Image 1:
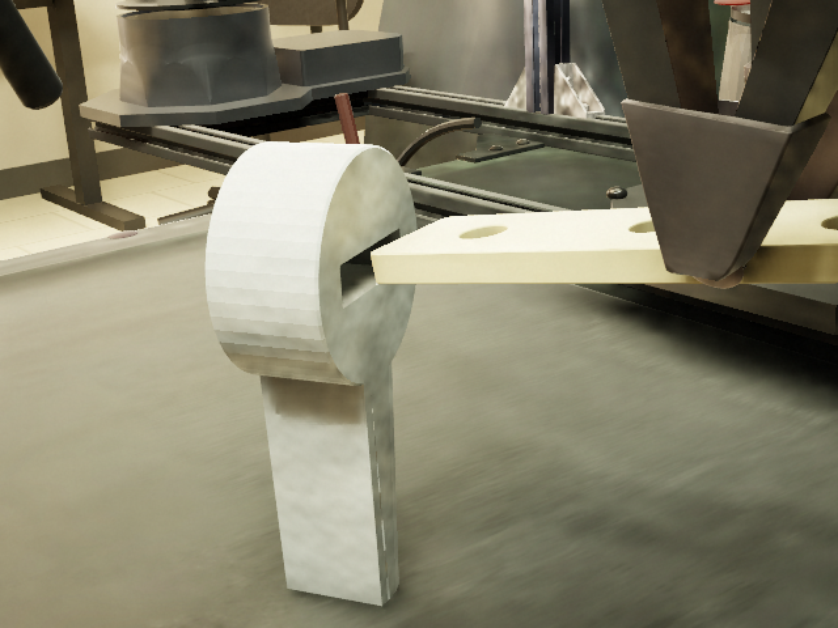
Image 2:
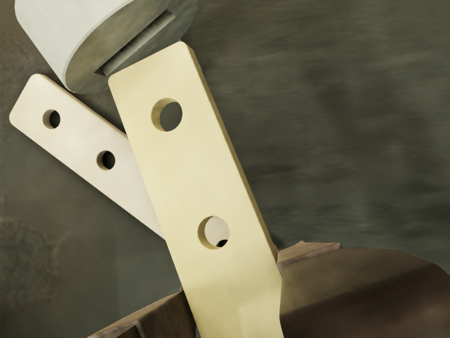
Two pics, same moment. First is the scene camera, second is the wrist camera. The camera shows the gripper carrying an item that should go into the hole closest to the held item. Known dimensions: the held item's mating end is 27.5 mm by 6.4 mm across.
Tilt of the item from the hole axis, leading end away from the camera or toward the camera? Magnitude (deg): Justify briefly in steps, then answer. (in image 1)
If it were straight, the item would be seen about 67° from end-on
It's seen about 52° from end-on
Its back end leans 67 - 52 = 15° toward the camera, so its leading end points away from the camera
Answer: Away, 15 degrees
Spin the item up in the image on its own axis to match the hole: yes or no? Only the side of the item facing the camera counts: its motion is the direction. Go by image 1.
Yes
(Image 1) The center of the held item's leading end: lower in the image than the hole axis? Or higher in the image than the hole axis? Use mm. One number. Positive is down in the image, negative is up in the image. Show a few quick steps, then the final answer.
Leading end at [408, 249], hole at [372, 266]
Gap along the axis ≈ 8.0 mm
Pushed straight in, it lands at [373, 247]
Its miss has a component of 19.2 px up in the image
Scale that way ≈ 4.77 px/mm
Offset = 19.2 / 4.77 = 4.0 mm
Answer: -4.0
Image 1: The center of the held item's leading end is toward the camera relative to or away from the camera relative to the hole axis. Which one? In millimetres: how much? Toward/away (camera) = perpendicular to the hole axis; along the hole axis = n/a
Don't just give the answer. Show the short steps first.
Image 1: leading end at [408, 249], hole at [372, 266]
Image 2: leading end at [147, 60], hole at [135, 44]
Let g be the gap along the axis, d the offset away from image 1's camera, and s the offset downward in image 1
s ≈ -4.0 mm
In image 1 it looks 7.1 mm out along the axis: 0.91 g + 0.41 d = 7.1
In image 2 it looks 0.1 mm across the axis (right is positive): 0.99 d - 0.12 s = 0.1
Solving: g = 8.0 mm, d = -0.4 mm
Answer: Toward, 0.4 mm
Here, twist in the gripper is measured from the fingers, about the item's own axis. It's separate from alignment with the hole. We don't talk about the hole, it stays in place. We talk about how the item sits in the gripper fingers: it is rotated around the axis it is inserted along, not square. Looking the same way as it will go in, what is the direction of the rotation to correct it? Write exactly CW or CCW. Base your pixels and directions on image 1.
CW
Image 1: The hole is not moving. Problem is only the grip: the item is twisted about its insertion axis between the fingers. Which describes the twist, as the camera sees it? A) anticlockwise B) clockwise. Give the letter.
A
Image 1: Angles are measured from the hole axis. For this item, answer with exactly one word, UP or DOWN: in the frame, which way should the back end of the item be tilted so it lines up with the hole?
DOWN
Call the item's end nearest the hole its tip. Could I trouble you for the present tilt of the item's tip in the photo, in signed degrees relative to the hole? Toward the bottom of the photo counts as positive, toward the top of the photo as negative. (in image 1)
+4°
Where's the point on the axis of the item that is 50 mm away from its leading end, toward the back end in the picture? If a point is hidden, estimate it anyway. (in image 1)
[625, 244]
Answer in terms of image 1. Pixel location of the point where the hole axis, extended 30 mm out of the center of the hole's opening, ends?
[508, 276]
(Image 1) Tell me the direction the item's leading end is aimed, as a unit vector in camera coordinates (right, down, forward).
[-0.79, -0.01, 0.61]
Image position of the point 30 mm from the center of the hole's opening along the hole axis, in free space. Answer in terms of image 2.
[191, 120]
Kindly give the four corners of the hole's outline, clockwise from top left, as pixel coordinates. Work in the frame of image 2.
[93, 72], [167, 8], [175, 16], [106, 76]
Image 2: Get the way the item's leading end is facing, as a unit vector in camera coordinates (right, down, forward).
[-0.36, -0.92, 0.16]
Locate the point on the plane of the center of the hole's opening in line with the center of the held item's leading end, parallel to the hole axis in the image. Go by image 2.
[132, 40]
